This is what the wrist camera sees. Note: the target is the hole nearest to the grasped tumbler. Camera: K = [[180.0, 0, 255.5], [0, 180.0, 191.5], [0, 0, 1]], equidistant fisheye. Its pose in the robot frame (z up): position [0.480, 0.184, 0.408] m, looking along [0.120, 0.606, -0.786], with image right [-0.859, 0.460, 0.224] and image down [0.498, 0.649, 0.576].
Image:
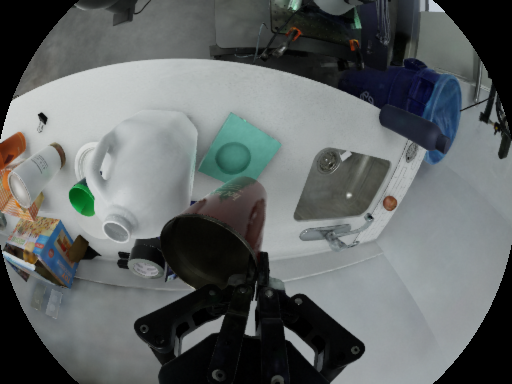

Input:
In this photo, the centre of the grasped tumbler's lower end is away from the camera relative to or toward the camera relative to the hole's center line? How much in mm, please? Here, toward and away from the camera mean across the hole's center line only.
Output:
Hard to tell from this view: somewhere between 7.0 mm toward and 4.0 mm away. I'd look again from closer, or from another side.
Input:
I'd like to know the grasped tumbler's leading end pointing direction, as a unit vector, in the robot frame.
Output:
[-0.21, 0.42, -0.88]
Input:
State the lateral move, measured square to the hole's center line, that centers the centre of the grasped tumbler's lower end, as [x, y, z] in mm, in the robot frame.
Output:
[0.9, 0.9, 0.0]
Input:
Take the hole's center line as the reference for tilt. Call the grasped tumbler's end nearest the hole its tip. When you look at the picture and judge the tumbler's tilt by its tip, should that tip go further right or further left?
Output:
The tip should go further left.
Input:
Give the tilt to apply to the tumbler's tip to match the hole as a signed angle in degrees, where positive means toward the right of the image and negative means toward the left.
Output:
-19°
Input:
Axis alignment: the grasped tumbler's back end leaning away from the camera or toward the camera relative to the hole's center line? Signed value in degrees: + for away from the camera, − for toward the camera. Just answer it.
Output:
-21
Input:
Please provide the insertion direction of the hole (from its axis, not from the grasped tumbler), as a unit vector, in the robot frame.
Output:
[0.00, 0.00, -1.00]
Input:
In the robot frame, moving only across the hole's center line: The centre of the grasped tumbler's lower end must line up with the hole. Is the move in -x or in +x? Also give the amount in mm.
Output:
+x, 0.9 mm
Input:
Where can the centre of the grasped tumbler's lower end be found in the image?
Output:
(244, 198)
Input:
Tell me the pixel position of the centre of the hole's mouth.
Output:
(233, 159)
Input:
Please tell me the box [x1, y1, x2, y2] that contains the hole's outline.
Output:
[215, 141, 250, 174]
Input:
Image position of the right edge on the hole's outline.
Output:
(250, 154)
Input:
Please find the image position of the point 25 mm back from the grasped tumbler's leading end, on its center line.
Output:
(240, 205)
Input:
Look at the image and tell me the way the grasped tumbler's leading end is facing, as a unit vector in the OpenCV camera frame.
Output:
[0.18, -0.34, 0.92]
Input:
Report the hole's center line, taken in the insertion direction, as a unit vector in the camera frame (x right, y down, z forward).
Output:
[-0.22, -0.58, 0.79]
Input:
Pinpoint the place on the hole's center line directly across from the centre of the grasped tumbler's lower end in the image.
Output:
(244, 199)
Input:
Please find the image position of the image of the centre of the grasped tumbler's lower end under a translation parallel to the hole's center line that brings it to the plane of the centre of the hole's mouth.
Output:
(233, 158)
